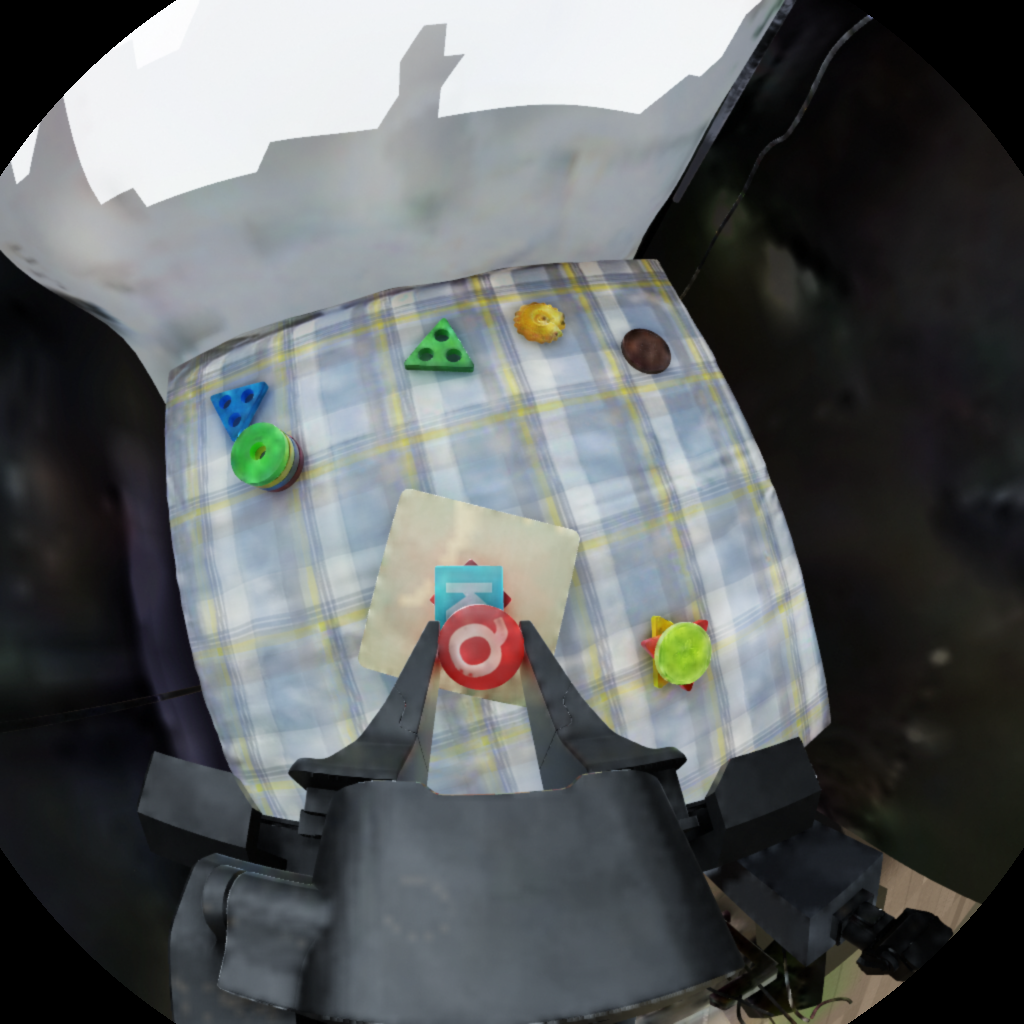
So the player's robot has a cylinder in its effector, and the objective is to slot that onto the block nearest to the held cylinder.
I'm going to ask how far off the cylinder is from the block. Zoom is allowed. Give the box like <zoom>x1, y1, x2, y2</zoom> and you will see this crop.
<zoom>370, 480, 620, 730</zoom>
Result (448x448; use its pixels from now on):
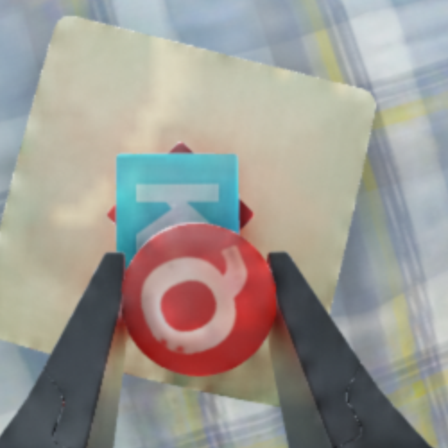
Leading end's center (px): x=194, y=287
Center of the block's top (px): x=177, y=215
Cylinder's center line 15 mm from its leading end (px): x=196, y=294
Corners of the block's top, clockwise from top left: x=115, y=152, x=238, y=152, x=240, y=276, x=115, y=277
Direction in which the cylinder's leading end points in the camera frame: [-0.11, 0.21, 0.97]
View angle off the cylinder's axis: 6°
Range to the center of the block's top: 17.8 cm

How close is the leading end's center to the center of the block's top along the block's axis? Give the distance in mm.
Hard to tell from nearly end-on: probably 0 to 9 mm. A side view would settle it.
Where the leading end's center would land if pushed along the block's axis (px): x=193, y=286

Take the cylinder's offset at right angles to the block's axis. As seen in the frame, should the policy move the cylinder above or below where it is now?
Above

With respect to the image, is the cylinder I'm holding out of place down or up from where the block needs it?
down

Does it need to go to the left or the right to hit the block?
left

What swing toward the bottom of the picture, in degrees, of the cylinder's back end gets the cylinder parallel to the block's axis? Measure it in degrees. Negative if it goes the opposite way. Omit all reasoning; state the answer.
0
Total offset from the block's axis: 17.2 mm
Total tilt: 0°
